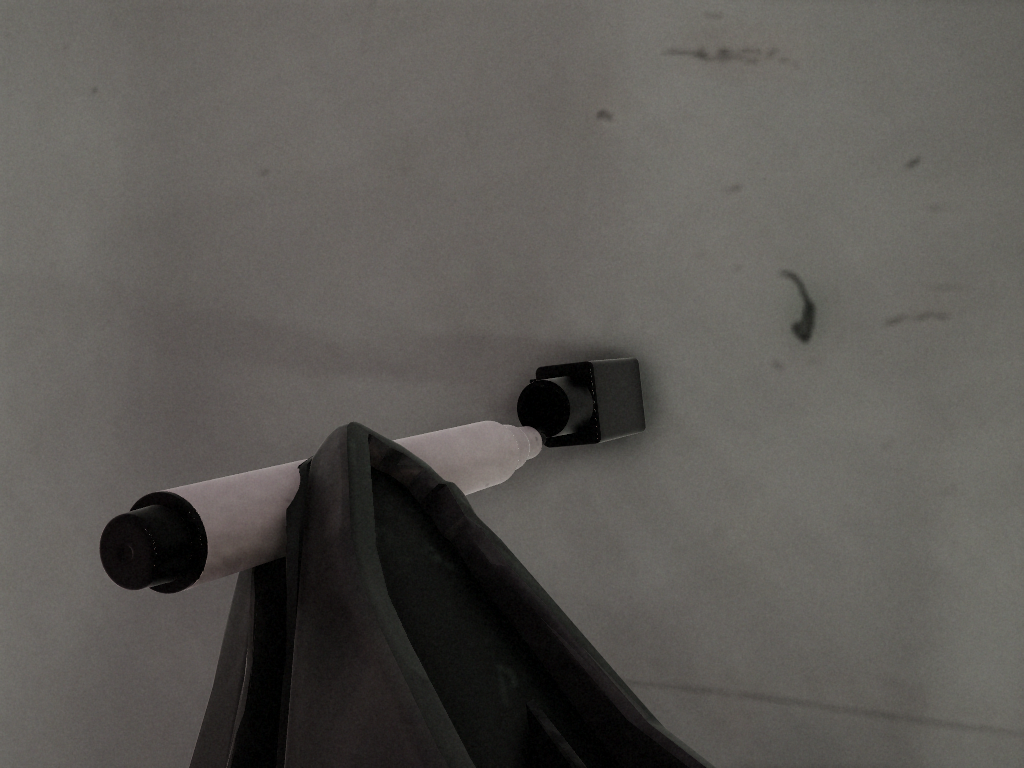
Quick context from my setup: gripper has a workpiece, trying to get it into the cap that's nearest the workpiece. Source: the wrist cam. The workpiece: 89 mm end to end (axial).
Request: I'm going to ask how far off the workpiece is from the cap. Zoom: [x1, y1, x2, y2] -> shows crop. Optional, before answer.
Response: [460, 370, 610, 520]
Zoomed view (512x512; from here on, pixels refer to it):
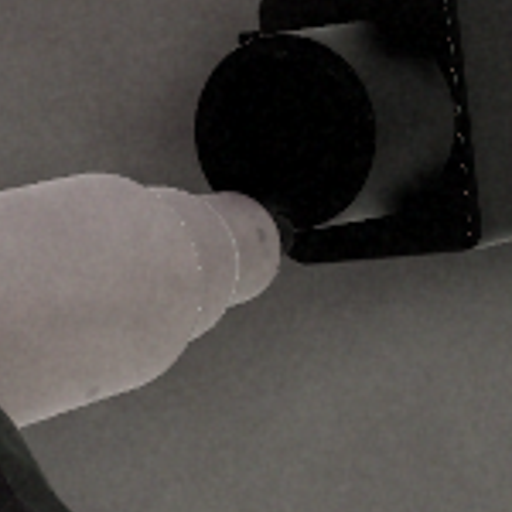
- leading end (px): (278, 233)
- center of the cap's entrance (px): (282, 133)
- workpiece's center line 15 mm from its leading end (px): (136, 272)
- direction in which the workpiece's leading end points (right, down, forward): [0.42, -0.07, 0.90]
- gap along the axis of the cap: 3 mm
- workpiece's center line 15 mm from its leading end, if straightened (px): (134, 265)
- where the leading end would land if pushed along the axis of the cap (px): (305, 227)

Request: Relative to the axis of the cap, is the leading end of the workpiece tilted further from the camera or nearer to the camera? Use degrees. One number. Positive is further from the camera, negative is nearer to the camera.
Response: 0

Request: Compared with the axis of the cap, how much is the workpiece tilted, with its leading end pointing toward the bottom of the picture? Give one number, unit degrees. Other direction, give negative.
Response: -1

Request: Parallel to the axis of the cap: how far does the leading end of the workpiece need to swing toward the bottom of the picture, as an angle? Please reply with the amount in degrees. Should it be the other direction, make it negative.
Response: 1

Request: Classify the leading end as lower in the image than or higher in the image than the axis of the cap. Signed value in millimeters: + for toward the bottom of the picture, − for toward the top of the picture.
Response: 4

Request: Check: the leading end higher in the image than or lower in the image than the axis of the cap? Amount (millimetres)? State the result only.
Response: 4 mm lower
